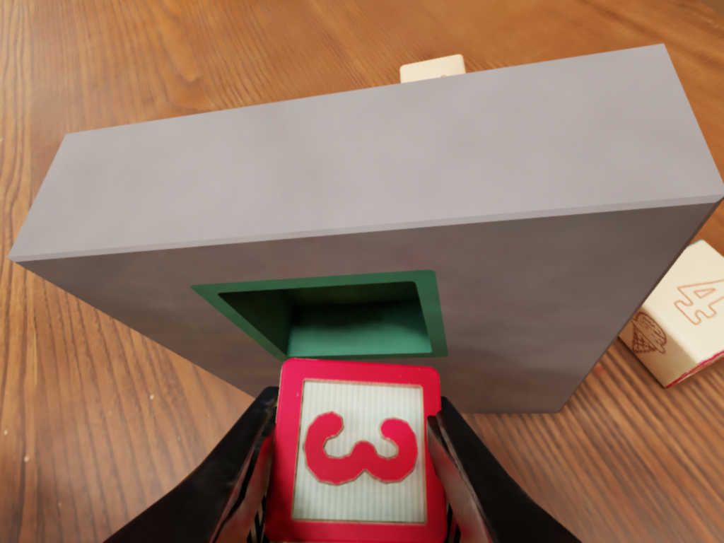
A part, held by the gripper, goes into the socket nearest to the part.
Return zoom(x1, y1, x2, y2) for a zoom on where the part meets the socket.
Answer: zoom(100, 123, 520, 543)
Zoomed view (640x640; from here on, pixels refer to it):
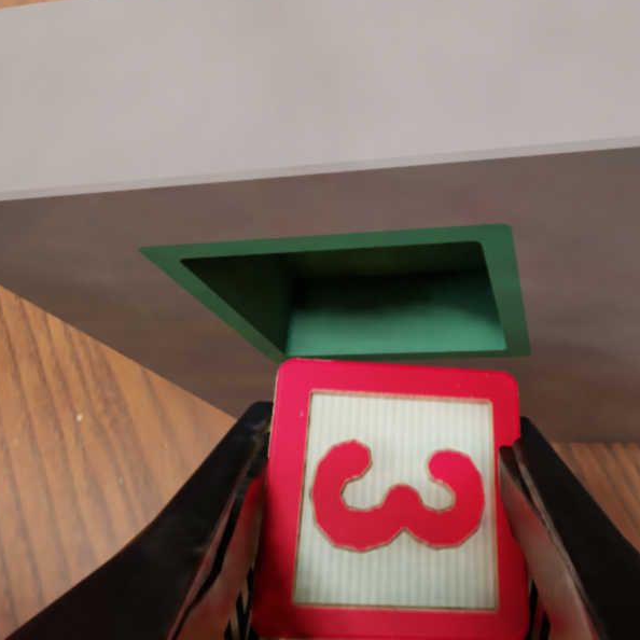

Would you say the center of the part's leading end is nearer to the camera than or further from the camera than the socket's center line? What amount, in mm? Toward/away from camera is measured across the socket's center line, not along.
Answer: further, 11.2 mm

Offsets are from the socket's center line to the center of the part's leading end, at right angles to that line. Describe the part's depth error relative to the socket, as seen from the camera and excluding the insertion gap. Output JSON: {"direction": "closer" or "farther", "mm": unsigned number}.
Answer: {"direction": "farther", "mm": 11.2}

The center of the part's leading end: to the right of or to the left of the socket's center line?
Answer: right

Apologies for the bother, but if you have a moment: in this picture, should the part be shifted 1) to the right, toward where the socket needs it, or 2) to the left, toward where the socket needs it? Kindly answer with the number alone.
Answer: 2

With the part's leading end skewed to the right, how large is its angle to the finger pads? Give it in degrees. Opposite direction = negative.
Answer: -0.6

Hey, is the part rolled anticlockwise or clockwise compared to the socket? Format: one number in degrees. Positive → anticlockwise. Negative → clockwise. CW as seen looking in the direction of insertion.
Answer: -19.2

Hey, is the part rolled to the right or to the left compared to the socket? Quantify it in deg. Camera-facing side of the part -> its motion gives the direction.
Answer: right, 19.2 deg

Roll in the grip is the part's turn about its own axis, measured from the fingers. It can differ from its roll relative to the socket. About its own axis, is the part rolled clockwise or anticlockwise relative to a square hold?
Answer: clockwise

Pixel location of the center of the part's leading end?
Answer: (387, 393)

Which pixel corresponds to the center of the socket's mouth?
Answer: (363, 310)

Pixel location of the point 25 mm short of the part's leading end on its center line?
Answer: (380, 592)

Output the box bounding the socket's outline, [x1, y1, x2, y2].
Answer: [176, 240, 507, 356]

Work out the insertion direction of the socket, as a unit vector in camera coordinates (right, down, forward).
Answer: [0.04, -0.88, 0.47]

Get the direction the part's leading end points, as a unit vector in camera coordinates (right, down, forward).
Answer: [0.03, -0.88, 0.47]

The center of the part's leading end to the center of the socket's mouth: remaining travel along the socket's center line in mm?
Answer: 8.0 mm

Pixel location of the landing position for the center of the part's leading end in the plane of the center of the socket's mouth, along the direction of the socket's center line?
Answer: (390, 339)

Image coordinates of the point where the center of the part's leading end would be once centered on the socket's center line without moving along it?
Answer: (359, 369)
